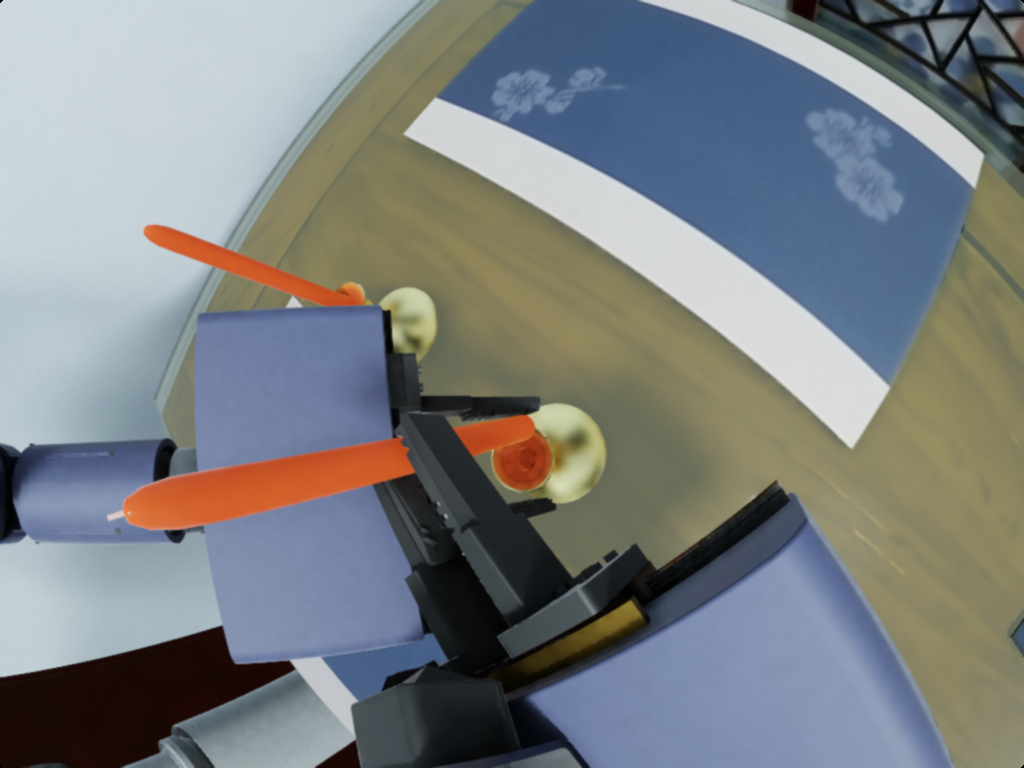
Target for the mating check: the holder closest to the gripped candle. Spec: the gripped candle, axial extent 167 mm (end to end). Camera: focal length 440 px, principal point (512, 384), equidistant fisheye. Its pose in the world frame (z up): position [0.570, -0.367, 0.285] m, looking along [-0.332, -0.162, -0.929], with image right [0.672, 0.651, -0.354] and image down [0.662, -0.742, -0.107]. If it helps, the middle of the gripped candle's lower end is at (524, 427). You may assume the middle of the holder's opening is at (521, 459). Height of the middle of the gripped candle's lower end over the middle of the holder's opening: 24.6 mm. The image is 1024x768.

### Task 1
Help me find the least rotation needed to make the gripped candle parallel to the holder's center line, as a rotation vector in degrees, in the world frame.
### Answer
[-9, 0, 0]

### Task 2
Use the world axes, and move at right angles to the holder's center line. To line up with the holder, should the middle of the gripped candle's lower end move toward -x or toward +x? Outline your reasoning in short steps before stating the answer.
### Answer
Move toward the bottom of the picture ≈ 15.4 mm, along [0.74, -0.67, 0.00]
Move away from the viewer ≈ 11.1 mm, along [-0.67, -0.74, 0.00]
x: 15.4 × 0.74 + 11.1 × -0.67 = 4.0 mm
So: +x

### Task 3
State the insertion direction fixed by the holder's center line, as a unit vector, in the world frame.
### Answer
[0.00, 0.00, -1.00]

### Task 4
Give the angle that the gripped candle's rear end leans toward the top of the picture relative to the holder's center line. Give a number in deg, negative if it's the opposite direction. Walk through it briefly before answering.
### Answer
Leading end at (524, 427)
50 mm back along its center line: (464, 441)
If it were straight, that would be at (477, 425)
The difference has a component of 15.8 px toward the bottom of the picture
At about 2.83 px/mm, that's 15.8 / 2.83 = 5.6 mm
Its rear end leans asin(5.6 / 50) = 6° that way, so its leading end points toward the top of the picture
So: -6

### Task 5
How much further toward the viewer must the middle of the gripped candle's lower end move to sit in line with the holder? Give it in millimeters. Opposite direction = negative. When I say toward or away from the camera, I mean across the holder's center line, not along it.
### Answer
-11.1

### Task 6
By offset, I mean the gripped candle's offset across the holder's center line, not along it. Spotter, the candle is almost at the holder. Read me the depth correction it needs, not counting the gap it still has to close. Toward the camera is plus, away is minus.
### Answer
-11.1 mm

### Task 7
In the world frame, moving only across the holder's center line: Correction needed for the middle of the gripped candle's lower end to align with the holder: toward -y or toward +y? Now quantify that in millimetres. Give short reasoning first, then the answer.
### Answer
Move toward the bottom of the picture ≈ 15.4 mm, along [0.74, -0.67, 0.00]
Move away from the viewer ≈ 11.1 mm, along [-0.67, -0.74, 0.00]
y: 15.4 × -0.67 + 11.1 × -0.74 = -18.5 mm
So: -y, 18.5 mm

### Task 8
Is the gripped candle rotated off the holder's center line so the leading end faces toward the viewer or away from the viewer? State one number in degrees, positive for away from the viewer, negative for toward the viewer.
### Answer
-7

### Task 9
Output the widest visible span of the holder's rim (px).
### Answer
59 px

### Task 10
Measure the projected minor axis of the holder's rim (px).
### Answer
56 px

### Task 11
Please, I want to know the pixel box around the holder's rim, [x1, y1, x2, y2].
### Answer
[494, 429, 550, 488]

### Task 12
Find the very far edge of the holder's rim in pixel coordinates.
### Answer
(494, 460)

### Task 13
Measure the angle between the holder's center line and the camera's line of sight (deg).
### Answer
20 deg

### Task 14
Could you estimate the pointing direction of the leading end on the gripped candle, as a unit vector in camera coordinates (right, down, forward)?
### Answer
[0.45, -0.02, 0.89]

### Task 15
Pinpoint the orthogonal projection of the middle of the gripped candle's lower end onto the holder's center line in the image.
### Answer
(503, 462)
